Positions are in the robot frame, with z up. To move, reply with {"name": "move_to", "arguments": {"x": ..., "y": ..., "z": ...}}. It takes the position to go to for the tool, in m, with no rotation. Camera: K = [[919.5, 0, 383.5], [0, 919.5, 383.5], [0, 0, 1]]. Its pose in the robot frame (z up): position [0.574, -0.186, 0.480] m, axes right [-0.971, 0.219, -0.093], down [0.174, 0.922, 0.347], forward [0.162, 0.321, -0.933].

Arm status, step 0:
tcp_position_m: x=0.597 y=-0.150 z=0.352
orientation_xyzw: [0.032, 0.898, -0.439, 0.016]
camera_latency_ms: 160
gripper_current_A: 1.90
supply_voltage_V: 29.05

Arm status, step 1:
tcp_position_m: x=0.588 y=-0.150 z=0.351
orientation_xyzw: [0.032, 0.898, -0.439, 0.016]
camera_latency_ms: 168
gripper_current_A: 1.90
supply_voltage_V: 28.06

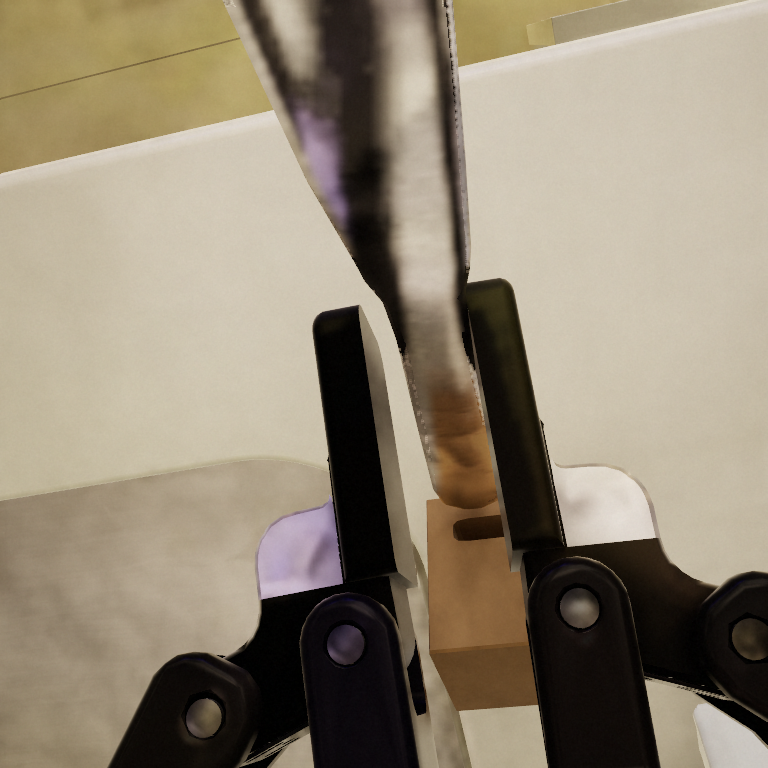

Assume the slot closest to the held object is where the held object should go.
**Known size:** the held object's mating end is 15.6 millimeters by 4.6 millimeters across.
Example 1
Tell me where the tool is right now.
x=0.588 y=-0.150 z=0.351
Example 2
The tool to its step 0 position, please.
{"name": "move_to", "arguments": {"x": 0.597, "y": -0.150, "z": 0.352}}
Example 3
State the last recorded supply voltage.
28.06 V
